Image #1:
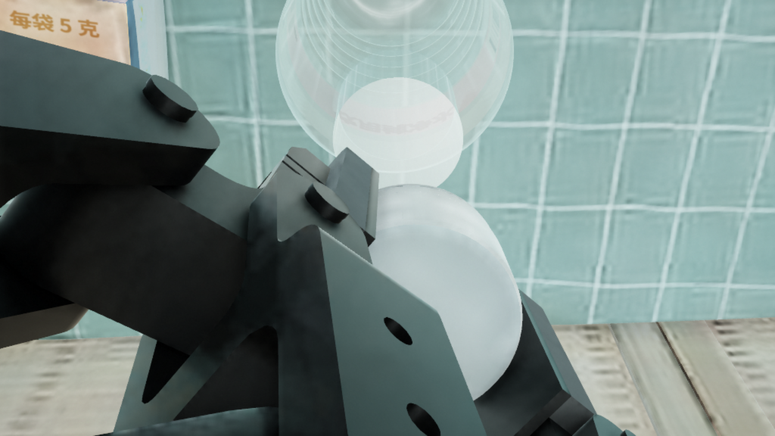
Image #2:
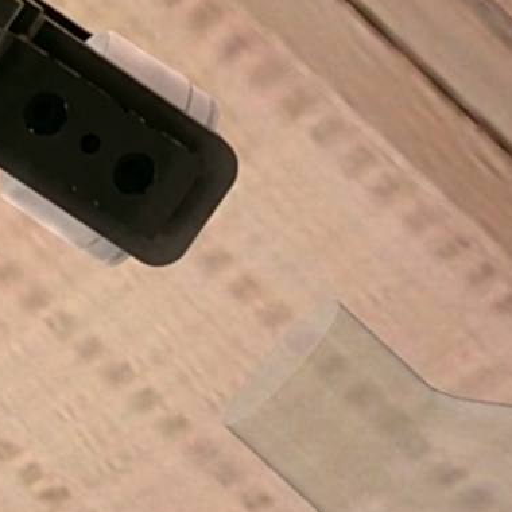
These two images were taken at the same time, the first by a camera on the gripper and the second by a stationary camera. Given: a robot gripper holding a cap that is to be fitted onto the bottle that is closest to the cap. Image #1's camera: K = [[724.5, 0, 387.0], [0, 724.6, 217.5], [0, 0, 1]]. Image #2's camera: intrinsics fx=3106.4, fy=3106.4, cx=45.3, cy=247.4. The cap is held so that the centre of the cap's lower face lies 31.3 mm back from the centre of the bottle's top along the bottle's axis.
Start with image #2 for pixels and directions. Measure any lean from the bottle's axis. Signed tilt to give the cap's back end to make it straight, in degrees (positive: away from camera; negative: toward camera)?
+6°
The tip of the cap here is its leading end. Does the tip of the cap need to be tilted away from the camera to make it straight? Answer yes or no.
no
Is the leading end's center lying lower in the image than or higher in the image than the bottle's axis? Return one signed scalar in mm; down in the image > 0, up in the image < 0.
-7.9
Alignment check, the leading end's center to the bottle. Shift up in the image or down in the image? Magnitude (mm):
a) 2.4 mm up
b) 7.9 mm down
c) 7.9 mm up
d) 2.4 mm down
b
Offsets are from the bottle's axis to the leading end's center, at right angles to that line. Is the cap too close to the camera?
No.
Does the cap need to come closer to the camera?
Yes.
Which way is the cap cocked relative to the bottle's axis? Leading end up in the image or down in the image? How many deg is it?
up, 9 degrees
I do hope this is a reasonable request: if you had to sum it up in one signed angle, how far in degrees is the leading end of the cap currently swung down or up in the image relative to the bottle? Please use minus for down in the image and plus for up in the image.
+9°
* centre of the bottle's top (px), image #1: x=398, y=140
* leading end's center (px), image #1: x=409, y=271
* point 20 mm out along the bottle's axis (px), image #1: x=399, y=183
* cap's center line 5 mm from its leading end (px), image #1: x=410, y=283
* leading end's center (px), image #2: x=161, y=184
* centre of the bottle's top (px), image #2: x=280, y=362
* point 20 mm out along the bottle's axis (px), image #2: x=185, y=275
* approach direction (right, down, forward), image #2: [0.73, 0.67, 0.11]
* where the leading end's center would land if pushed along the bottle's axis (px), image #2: x=307, y=318
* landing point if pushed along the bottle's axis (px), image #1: x=404, y=190
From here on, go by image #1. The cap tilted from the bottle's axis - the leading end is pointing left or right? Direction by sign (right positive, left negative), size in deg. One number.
-1
